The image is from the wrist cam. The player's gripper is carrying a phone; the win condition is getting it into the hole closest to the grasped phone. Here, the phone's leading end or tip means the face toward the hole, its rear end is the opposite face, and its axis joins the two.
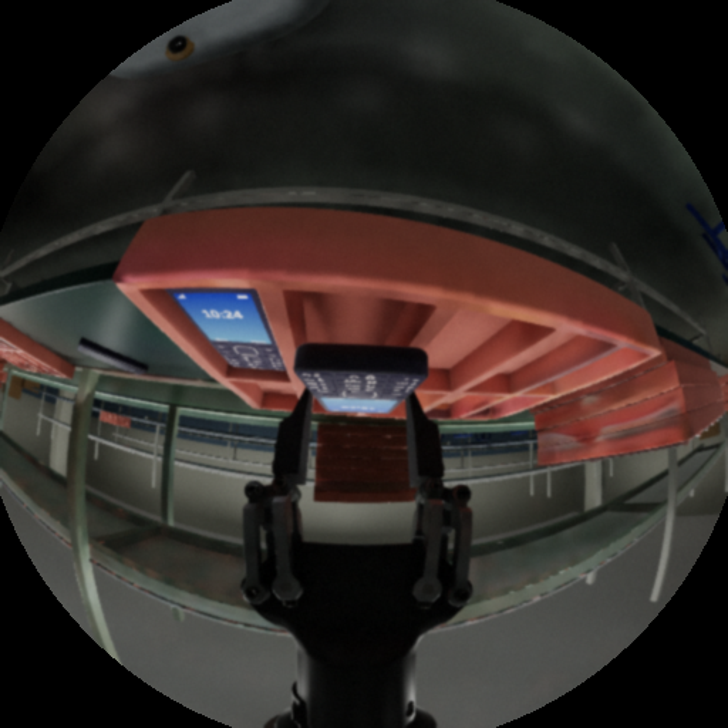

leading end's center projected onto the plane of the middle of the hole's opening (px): (360, 359)
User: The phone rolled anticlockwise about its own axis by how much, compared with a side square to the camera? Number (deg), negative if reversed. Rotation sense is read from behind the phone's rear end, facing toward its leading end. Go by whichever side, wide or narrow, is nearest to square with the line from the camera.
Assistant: 0
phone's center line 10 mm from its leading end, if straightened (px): (359, 395)
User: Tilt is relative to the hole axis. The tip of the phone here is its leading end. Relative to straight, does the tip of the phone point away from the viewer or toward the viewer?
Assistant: toward
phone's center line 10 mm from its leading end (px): (359, 395)
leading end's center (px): (359, 380)
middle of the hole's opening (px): (347, 357)
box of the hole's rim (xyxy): [282, 289, 437, 388]
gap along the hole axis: 13.7 mm
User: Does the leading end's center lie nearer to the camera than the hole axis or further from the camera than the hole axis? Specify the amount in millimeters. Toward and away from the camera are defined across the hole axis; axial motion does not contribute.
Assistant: Can't tell exactly from this view: somewhere between 4.0 mm nearer and 7.0 mm further. I'd look again from closer, or from another side.
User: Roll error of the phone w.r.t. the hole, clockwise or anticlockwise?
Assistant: anticlockwise
